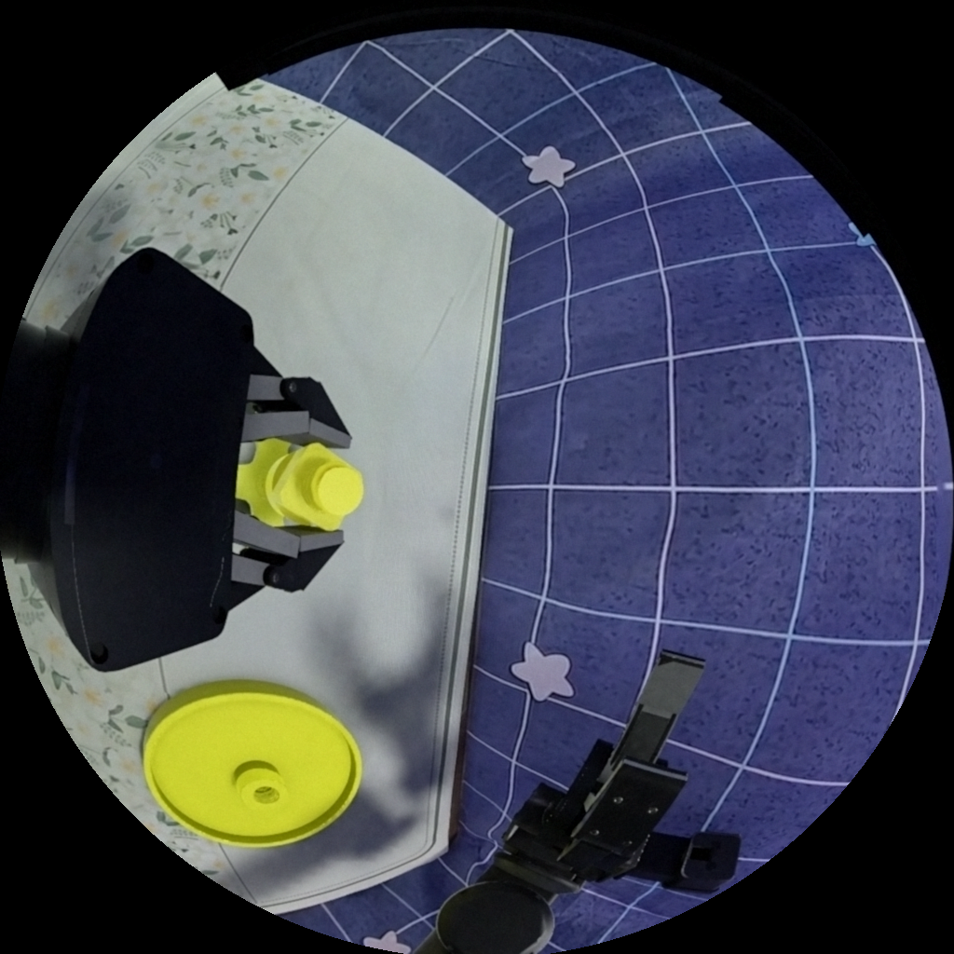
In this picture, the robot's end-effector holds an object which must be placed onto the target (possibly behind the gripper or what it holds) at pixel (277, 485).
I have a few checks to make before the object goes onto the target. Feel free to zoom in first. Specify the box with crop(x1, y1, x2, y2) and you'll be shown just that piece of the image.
crop(230, 440, 360, 570)
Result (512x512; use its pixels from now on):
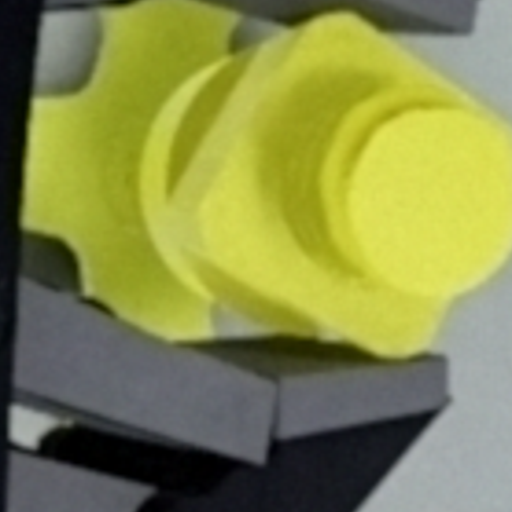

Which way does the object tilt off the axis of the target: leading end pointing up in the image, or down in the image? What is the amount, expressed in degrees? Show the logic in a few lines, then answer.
Leading end at [262, 183]
50 mm back along its center line: [339, 186]
If it were straight, that would be at [361, 186]
The difference has a component of 0.3 px down in the image
At about 7.93 px/mm, that's 0.3 / 7.93 = 0.0 mm
Its rear end leans asin(0.0 / 50) = 0° that way
So: 0 deg

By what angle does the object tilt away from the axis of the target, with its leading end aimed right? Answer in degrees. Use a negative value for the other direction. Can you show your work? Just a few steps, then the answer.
Leading end at [262, 183]
50 mm back along its center line: [339, 186]
If it were straight, that would be at [361, 186]
The difference has a component of 22.4 px left
At about 7.28 px/mm, that's 22.4 / 7.28 = 3.1 mm
Its rear end leans asin(3.1 / 50) = 4° that way, so its leading end points right
So: 4

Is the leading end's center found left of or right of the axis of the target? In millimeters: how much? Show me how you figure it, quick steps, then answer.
Leading end at [262, 183], target at [185, 178]
Gap along the axis ≈ 2.4 mm
Pushed straight on, it lands at [259, 183]
Its miss has a component of 73.4 px right
Scale that way ≈ 5.82 px/mm
Offset = 73.4 / 5.82 = 12.6 mm
So: Right, 12.6 mm
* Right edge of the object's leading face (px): [381, 184]
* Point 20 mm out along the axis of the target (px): [212, 179]
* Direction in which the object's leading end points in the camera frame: [-0.68, 0.02, 0.74]
